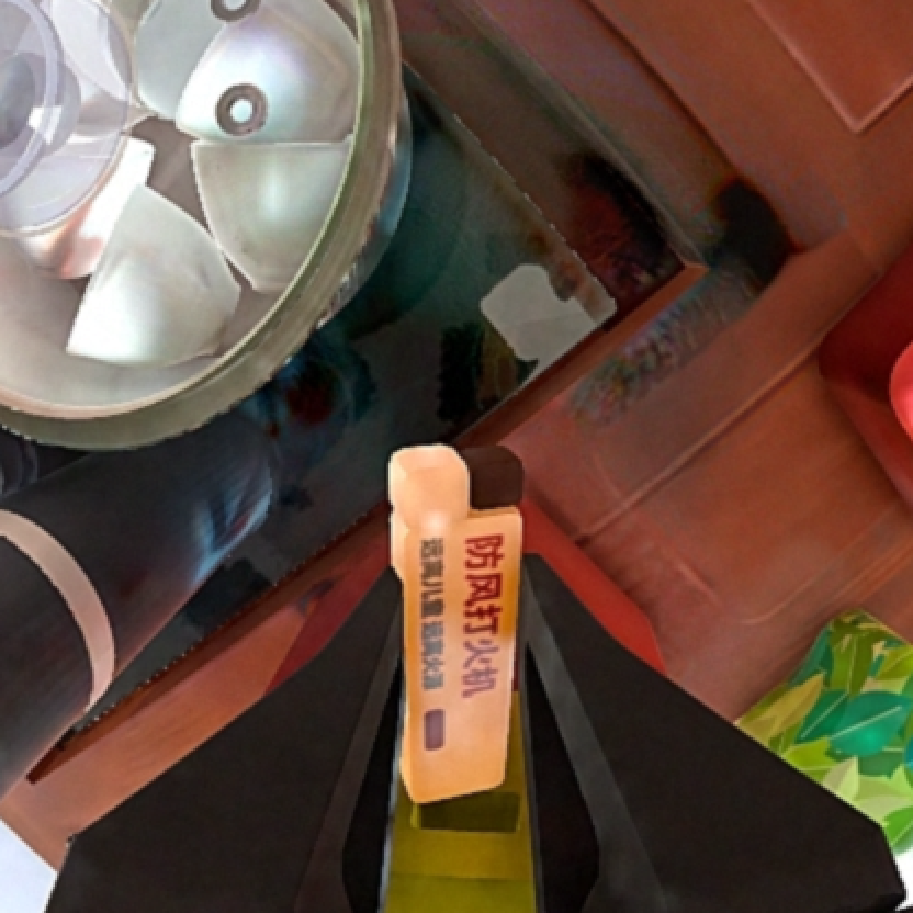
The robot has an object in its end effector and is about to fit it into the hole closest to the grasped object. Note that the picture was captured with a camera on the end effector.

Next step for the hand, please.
Swing the object's rear end 5° away from the camera, pivoting on its leading end. Turn it 22° clockwise, as seen from its rear end. Shift the object 3.0 mm right. Then push it straight in.
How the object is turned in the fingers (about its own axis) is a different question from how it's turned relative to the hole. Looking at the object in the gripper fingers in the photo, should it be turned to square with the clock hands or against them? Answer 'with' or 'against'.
with
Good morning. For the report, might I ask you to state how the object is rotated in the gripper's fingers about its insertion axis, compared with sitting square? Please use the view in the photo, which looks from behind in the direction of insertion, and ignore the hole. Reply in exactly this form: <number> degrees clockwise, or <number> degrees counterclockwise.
17 degrees counterclockwise
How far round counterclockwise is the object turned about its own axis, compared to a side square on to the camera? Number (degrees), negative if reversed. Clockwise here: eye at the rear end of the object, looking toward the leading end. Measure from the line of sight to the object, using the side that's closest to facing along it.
17
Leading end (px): (452, 781)
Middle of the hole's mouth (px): (466, 810)
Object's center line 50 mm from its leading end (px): (455, 579)
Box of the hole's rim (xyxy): [408, 787, 521, 833]
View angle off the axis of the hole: 44°
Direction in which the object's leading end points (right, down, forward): [0.00, 0.96, 0.27]
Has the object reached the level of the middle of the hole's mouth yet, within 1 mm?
No
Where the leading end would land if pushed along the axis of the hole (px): (452, 809)
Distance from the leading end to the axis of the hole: 3.0 mm
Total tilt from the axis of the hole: 5°
